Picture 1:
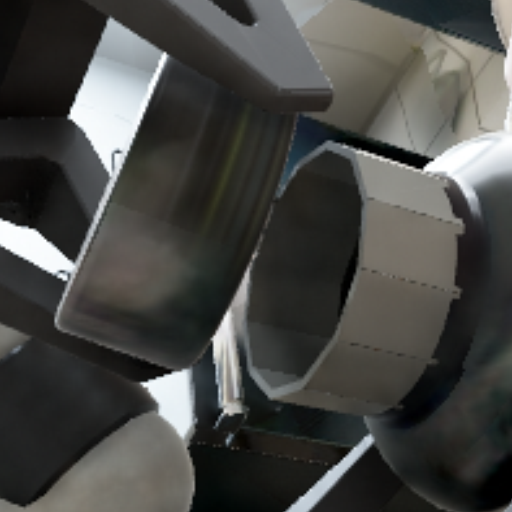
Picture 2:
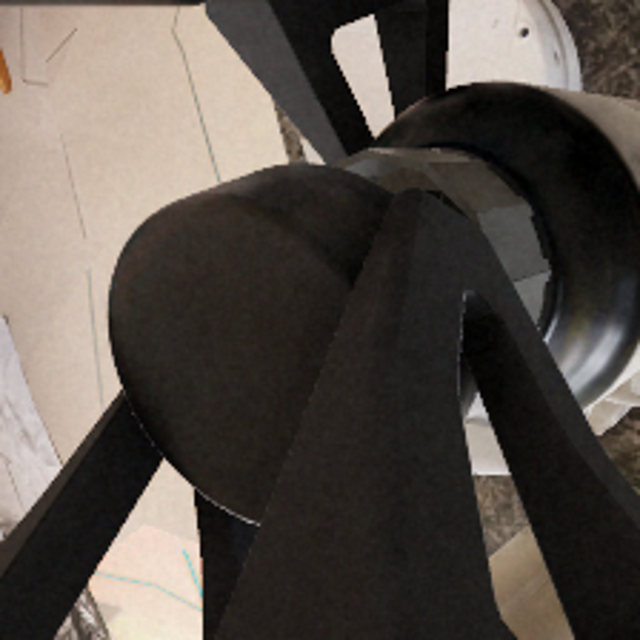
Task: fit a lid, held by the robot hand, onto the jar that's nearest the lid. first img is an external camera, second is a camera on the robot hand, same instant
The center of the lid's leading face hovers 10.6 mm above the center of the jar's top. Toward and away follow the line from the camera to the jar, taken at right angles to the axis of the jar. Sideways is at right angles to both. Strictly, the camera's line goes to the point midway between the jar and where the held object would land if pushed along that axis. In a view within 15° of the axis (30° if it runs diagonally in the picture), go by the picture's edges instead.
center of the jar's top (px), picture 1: (298, 266)
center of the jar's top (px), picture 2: (375, 285)
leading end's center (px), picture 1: (240, 226)
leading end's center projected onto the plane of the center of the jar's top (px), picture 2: (371, 310)

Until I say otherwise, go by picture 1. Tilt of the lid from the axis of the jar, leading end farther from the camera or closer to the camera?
closer

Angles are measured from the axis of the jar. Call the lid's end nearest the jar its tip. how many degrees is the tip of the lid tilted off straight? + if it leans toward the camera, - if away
+11.5°
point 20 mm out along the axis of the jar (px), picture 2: (288, 304)

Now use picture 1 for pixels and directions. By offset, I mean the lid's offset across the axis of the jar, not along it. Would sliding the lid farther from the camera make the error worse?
Yes
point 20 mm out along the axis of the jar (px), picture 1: (178, 236)
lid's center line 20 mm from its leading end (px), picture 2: (245, 379)

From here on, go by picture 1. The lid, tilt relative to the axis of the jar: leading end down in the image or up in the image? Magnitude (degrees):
down, 6.3°

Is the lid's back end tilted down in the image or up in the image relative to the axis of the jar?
up
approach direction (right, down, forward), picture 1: [0.85, 0.28, 0.45]
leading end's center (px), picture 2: (328, 322)
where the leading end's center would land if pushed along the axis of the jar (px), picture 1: (301, 242)
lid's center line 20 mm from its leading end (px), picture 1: (115, 179)

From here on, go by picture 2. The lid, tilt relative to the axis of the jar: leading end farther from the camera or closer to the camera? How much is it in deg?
farther, 3.0°

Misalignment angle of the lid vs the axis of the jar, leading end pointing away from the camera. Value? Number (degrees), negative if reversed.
3.0

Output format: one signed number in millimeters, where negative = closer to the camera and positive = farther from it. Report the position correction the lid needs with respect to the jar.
-2

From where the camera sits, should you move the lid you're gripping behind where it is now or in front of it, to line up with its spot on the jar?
In front
